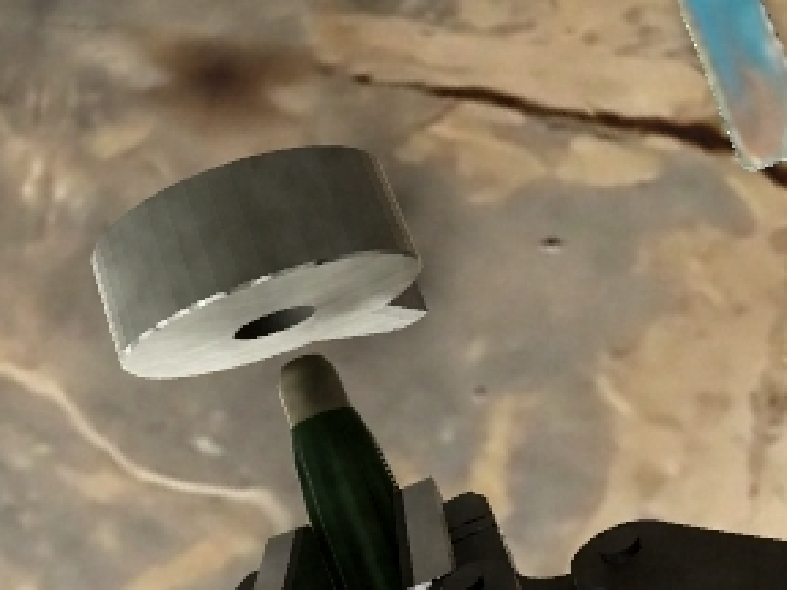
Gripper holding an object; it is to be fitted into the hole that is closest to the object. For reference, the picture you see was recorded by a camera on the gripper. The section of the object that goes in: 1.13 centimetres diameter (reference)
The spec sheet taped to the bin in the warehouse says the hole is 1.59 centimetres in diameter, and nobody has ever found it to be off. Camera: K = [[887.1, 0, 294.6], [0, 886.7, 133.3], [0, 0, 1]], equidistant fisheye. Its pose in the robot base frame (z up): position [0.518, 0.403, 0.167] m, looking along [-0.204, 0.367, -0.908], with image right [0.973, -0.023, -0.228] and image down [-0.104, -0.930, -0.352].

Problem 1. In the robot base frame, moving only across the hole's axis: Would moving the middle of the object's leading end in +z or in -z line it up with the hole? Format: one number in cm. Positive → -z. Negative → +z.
-0.23

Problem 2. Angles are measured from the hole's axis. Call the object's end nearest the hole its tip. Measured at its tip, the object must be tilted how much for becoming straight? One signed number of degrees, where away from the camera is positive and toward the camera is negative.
-9°

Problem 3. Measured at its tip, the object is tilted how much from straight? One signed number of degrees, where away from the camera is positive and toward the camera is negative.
+9°

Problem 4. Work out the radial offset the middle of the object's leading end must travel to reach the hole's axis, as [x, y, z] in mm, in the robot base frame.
[-1.6, -0.5, 2.3]

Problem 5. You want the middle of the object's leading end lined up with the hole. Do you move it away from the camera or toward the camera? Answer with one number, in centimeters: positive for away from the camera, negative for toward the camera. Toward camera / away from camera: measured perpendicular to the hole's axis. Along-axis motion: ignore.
-0.20

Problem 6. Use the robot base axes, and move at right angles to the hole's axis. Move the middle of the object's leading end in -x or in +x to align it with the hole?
-x

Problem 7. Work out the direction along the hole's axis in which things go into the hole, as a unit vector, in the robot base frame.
[-0.32, 0.95, 0.00]

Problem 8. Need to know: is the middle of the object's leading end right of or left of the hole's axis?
right
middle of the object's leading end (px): [300, 359]
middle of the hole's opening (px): [275, 323]
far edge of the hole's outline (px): [278, 332]
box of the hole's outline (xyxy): [233, 305, 316, 339]
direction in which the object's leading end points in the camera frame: [-0.32, -0.77, 0.55]
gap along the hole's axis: 0.76 cm
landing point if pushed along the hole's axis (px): [286, 321]
